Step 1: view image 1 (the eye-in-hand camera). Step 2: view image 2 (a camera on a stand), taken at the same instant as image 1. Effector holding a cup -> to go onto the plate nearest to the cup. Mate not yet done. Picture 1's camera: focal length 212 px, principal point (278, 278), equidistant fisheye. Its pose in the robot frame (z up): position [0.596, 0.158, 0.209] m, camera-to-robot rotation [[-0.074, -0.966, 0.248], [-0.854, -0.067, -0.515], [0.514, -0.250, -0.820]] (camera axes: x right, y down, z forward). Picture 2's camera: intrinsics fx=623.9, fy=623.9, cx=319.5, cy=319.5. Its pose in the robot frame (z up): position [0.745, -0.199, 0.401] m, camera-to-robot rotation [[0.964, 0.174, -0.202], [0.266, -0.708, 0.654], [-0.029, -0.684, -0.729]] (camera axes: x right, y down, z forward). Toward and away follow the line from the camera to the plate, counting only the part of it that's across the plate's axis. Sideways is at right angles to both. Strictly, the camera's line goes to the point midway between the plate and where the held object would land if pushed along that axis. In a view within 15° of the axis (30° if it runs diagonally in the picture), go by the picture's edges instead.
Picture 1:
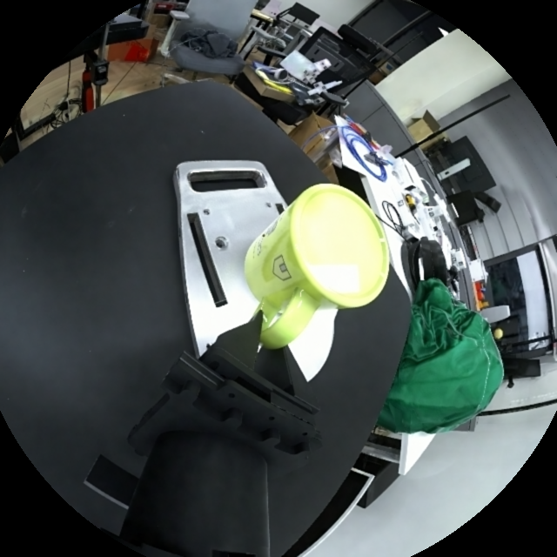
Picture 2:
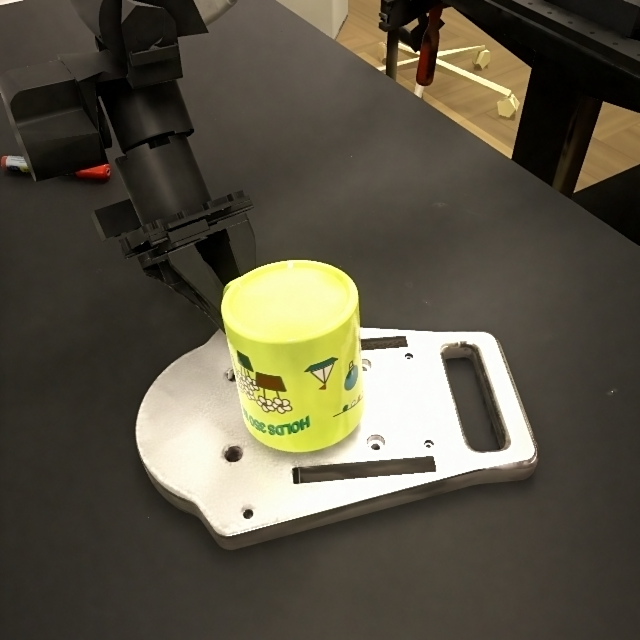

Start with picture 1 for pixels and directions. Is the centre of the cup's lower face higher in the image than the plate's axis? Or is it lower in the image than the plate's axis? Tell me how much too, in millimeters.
lower, 20.1 mm
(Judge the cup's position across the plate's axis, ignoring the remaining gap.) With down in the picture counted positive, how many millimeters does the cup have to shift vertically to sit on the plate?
-20.1 mm
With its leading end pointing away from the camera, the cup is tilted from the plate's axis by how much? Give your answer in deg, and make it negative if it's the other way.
9
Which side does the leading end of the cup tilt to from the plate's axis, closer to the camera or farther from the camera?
farther
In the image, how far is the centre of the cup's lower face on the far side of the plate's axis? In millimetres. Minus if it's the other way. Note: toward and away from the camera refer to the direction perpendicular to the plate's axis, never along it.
8.0
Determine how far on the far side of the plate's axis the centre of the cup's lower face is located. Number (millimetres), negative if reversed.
8.0
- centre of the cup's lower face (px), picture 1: (285, 270)
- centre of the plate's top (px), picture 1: (261, 262)
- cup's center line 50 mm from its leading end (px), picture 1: (312, 258)
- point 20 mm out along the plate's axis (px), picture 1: (270, 256)
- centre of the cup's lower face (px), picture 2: (303, 405)
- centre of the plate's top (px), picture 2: (328, 404)
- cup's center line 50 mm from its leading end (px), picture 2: (296, 352)
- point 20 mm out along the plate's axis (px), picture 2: (327, 388)
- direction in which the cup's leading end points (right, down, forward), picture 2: [0.08, 0.78, 0.62]
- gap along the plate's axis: 18.5 mm
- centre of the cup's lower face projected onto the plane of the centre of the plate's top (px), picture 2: (305, 420)
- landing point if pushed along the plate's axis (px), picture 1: (276, 275)
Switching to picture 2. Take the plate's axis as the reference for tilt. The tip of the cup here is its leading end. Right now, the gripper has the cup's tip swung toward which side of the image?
Right
